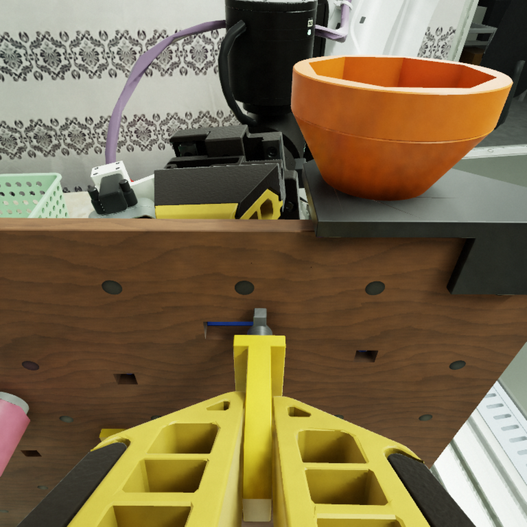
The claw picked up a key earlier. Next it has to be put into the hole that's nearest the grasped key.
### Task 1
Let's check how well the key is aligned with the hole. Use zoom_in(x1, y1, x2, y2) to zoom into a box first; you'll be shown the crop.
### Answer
zoom_in(140, 257, 410, 527)
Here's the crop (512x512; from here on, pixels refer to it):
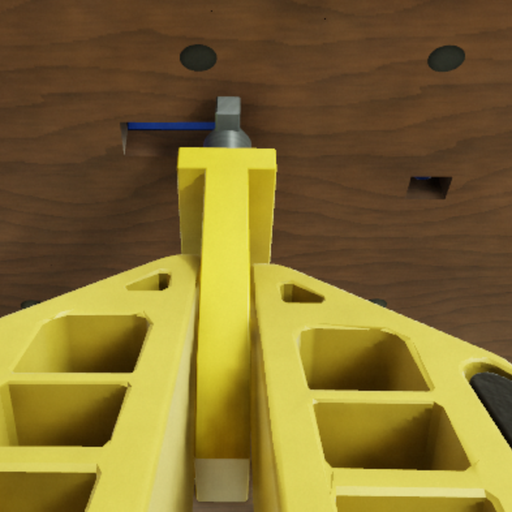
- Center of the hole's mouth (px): (172, 139)
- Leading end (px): (227, 129)
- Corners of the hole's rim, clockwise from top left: (120, 122), (222, 122), (222, 154), (124, 154)
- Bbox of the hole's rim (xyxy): [120, 122, 222, 154]
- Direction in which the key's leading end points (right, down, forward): [0.00, -0.60, 0.80]
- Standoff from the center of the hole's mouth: 2 mm
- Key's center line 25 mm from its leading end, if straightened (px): (228, 263)

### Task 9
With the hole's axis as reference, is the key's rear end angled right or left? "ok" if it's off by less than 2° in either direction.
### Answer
ok

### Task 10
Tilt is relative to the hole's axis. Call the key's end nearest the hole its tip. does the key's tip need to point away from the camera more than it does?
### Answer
no

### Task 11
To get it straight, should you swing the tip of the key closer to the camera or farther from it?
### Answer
closer

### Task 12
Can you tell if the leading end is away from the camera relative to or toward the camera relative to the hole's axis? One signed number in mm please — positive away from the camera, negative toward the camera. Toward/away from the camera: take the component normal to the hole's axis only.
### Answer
-5

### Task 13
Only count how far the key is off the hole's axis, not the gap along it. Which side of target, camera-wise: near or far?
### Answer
Near.

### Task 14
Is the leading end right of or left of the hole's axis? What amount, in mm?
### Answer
10 mm right

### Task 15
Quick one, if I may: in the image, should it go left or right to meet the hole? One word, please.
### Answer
left
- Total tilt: 3°
